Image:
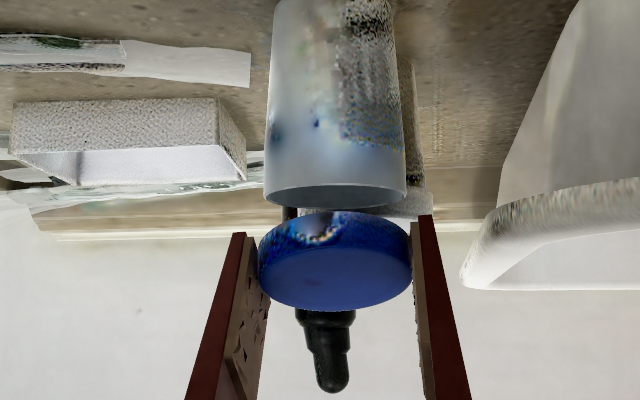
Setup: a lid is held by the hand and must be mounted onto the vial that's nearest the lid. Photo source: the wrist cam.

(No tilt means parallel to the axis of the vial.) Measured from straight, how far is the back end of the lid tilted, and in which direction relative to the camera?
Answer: 22°, toward the camera
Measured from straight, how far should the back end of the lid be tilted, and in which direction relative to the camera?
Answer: 22°, away from the camera
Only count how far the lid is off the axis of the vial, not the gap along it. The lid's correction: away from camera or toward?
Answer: Toward the camera.
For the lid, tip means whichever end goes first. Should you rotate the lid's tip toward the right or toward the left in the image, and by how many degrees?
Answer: Toward the right, 2°
